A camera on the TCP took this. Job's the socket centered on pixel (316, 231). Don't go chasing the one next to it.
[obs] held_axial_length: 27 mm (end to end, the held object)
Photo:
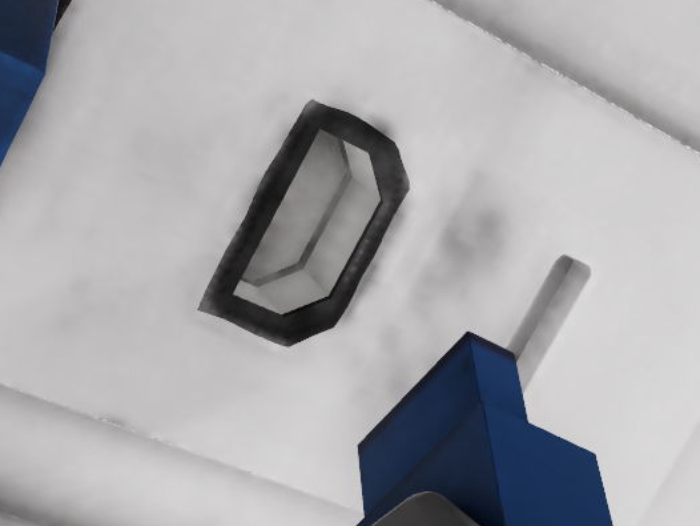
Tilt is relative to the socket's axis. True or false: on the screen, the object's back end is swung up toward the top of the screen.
False
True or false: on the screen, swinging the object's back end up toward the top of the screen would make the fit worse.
False
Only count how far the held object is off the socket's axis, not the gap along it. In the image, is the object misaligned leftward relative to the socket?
No
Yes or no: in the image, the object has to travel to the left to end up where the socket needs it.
Yes
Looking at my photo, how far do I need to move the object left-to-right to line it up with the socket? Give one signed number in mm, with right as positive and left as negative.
-4.6 mm
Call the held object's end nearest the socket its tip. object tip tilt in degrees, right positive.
16
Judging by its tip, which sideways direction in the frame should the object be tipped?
Left
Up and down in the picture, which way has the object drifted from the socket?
Down
